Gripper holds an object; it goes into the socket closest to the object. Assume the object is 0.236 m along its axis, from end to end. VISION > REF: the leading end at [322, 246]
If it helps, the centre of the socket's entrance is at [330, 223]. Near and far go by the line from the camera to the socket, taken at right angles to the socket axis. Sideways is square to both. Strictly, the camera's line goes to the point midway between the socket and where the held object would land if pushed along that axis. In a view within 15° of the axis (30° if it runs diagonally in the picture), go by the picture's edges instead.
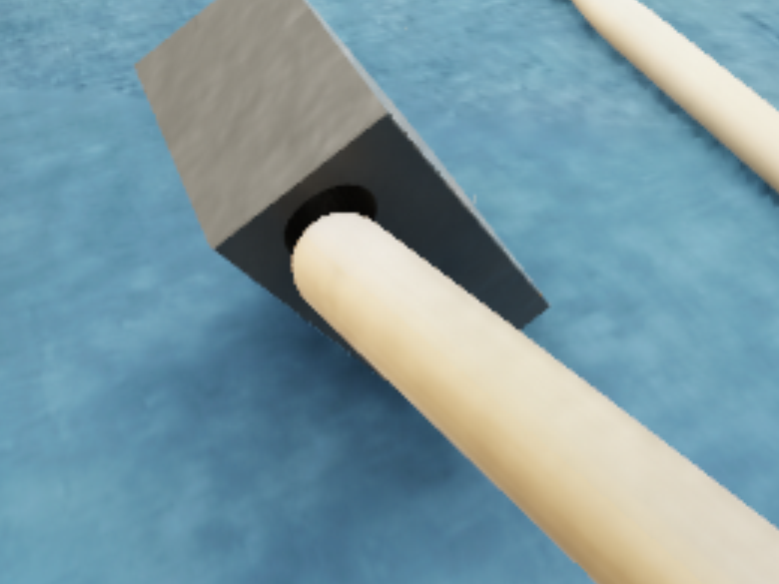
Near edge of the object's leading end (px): [305, 220]
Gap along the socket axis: 5.9 mm
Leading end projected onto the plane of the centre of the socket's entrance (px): [307, 218]

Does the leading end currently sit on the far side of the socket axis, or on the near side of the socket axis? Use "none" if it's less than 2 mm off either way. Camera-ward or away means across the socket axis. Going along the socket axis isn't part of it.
Near side

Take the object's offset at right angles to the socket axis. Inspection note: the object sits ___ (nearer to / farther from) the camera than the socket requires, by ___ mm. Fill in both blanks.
Nearer to, 3.9 mm

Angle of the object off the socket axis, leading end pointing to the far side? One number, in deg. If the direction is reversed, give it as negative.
8.3

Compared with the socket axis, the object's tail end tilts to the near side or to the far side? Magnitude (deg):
Near side, 8.3°

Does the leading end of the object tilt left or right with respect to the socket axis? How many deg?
Left, 13.8°
